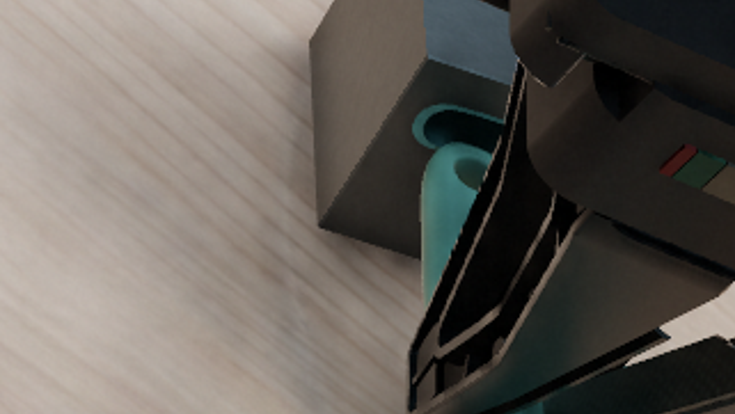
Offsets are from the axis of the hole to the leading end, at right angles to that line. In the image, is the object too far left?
Yes
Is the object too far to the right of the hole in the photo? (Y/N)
N
